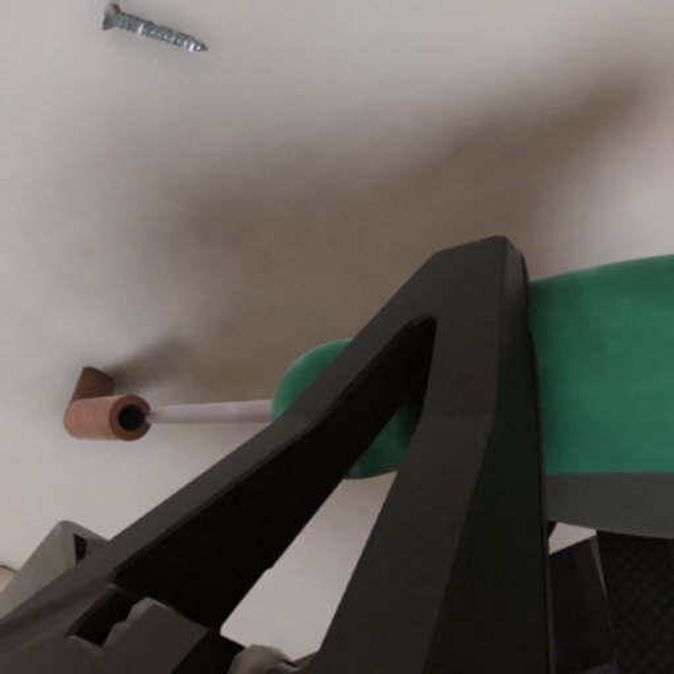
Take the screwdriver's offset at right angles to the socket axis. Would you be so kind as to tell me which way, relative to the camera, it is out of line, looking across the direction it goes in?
Toward the camera
